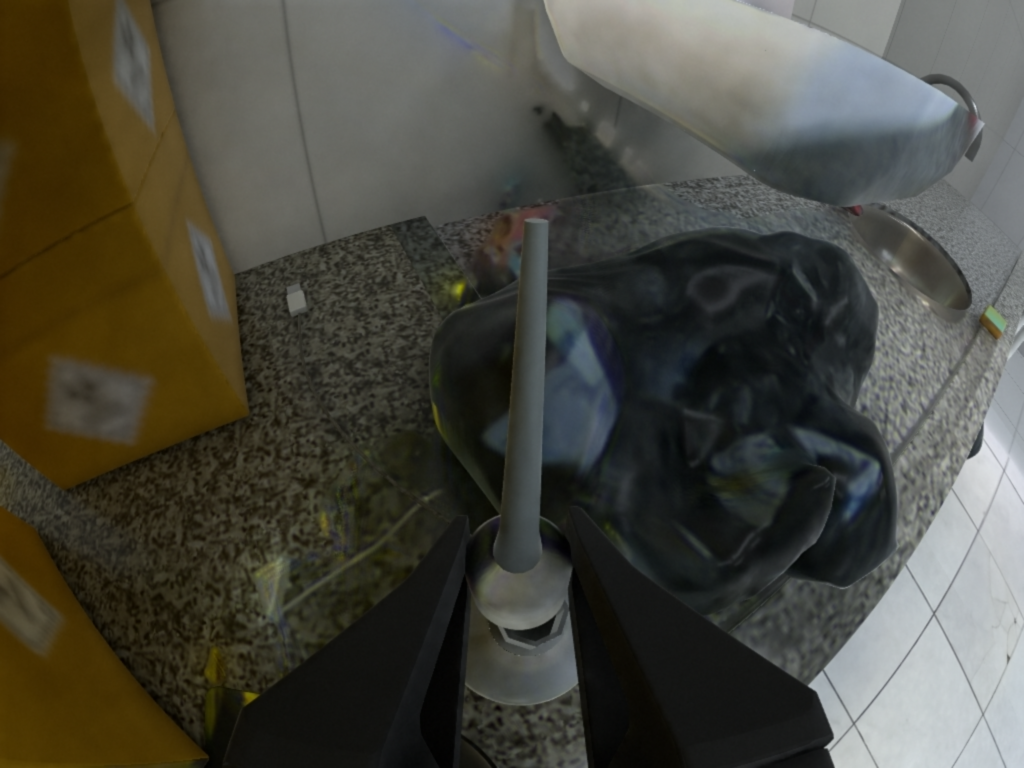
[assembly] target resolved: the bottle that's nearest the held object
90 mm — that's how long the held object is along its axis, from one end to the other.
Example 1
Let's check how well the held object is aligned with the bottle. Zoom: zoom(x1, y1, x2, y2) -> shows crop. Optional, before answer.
zoom(390, 450, 660, 720)
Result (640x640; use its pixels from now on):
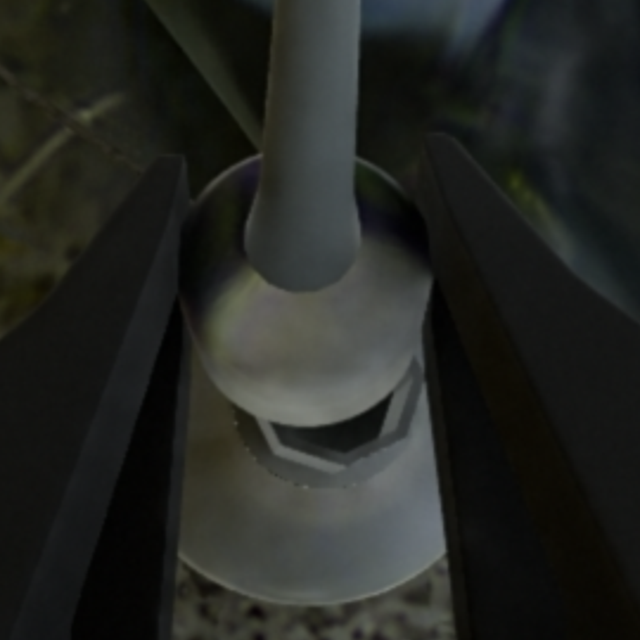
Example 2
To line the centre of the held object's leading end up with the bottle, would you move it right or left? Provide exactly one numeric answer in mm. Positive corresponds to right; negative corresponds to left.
4.4
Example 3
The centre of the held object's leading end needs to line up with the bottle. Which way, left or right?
right
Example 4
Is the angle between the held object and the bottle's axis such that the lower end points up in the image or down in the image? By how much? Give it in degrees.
down, 6.8°
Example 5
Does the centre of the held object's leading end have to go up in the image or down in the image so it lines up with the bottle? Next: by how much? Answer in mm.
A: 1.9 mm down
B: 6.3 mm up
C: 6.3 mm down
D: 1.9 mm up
C
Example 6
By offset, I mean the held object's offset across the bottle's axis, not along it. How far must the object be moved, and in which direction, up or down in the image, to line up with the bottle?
6.3 mm down
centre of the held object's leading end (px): (306, 318)
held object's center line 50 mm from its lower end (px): (296, 96)
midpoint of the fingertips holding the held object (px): (302, 190)
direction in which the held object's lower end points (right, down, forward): [0.03, 0.69, 0.73]
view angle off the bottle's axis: 10.5°
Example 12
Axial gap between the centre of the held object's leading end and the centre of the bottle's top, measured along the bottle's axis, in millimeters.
Can't tell exactly from nearly end-on: roughly 5 to 19 mm. A side view would settle it.
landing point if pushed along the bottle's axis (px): (301, 330)
